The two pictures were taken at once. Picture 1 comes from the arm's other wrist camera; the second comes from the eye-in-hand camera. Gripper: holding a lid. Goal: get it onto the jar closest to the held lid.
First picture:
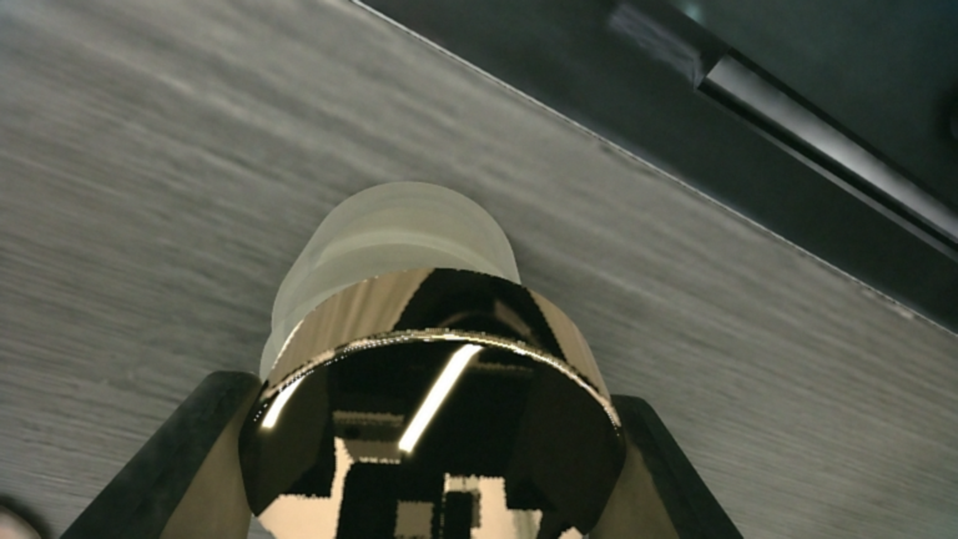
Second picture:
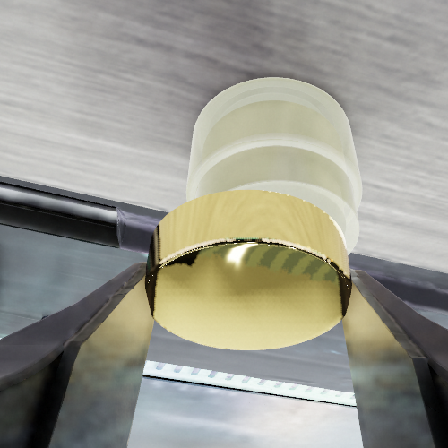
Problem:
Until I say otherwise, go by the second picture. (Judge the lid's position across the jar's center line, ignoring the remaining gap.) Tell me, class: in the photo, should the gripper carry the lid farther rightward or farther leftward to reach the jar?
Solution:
It should carry it farther rightward.
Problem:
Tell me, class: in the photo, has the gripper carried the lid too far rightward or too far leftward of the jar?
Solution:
It has carried it too far leftward.
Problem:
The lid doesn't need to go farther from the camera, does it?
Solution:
No, it doesn't.
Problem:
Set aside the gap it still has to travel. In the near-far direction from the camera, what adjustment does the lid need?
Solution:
Move it nearer the camera.
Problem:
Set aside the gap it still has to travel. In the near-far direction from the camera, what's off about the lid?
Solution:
It's too far from the camera.
